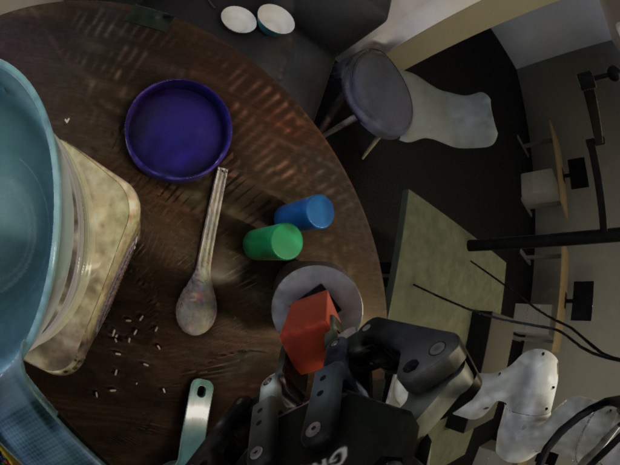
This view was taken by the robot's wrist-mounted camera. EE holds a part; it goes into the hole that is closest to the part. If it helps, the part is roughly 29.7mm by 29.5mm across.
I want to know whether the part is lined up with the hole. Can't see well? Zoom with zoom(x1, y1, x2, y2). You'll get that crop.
zoom(260, 250, 390, 380)
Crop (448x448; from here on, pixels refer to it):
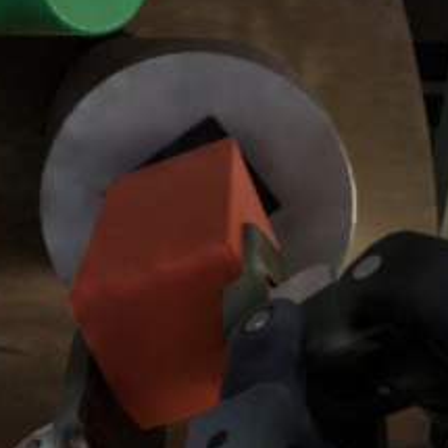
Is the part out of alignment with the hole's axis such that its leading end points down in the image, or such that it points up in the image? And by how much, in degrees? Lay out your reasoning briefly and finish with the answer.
Leading end at (195, 215)
50 mm back along its center line: (180, 319)
If it were straight, that would be at (179, 285)
The difference has a component of 34.4 px down in the image
At about 5.27 px/mm, that's 34.4 / 5.27 = 6.5 mm
Its rear end leans asin(6.5 / 50) = 7° that way, so its leading end points up in the image
=> 7 deg up
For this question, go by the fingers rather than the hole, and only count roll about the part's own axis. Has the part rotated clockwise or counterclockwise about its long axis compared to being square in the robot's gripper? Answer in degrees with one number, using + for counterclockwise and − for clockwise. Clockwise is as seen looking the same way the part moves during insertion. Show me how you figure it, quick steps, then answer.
Across its leading end, its midline runs from (134, 235) to (257, 192)
Square in the fingers, that would run from (142, 249) to (249, 179)
So it's rolled about 14° clockwise
=> -14
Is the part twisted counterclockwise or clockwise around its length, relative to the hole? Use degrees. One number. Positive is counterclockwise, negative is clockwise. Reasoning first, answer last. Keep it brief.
Across its leading end, its midline runs from (134, 235) to (257, 192)
Matched to the hole, that would run from (142, 249) to (249, 178)
So it's rolled about 15° clockwise
=> -15
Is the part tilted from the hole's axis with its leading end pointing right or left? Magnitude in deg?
0 deg
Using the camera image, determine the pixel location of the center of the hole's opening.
(196, 210)
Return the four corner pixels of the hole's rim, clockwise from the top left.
(97, 194), (211, 112), (296, 225), (182, 303)
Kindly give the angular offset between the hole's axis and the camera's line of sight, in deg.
15
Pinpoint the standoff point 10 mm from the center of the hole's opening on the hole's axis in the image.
(194, 221)
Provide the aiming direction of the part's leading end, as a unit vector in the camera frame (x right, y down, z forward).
[0.07, -0.11, 0.99]
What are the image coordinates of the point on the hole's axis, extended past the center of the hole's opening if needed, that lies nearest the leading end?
(195, 215)
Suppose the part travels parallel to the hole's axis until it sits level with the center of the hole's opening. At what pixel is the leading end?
(196, 210)
